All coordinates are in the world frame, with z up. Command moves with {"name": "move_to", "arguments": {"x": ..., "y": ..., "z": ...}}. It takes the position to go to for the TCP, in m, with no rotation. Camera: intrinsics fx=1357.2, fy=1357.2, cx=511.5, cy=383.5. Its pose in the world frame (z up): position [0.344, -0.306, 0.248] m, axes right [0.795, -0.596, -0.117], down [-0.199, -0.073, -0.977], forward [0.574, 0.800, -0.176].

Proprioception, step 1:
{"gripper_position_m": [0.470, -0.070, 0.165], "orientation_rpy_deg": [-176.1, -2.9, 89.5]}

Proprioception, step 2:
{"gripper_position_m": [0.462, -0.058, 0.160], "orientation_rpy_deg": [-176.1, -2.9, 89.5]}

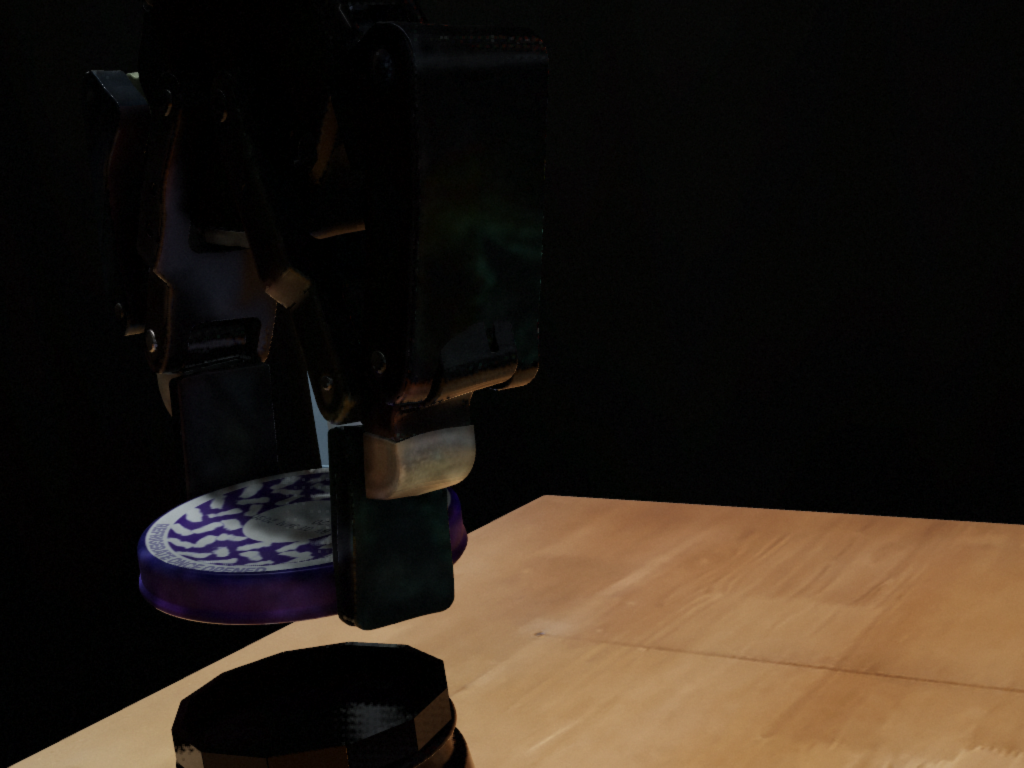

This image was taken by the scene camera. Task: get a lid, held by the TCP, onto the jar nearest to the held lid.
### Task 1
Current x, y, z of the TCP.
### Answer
[0.462, -0.058, 0.160]

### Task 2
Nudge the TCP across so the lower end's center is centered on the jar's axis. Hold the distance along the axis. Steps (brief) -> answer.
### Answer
Now at [0.462, -0.058, 0.160]
Move by [0.002, 0.011, 0.000]
x: 0.462 + 0.002 = 0.464
y: -0.058 + 0.011 = -0.047
z: 0.160 + 0.000 = 0.160
So: {"name": "move_to", "arguments": {"x": 0.464, "y": -0.047, "z": 0.160}}

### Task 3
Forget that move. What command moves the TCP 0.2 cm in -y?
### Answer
{"name": "move_to", "arguments": {"x": 0.462, "y": -0.060, "z": 0.160}}

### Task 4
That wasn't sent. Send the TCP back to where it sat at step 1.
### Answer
{"name": "move_to", "arguments": {"x": 0.470, "y": -0.070, "z": 0.165}}
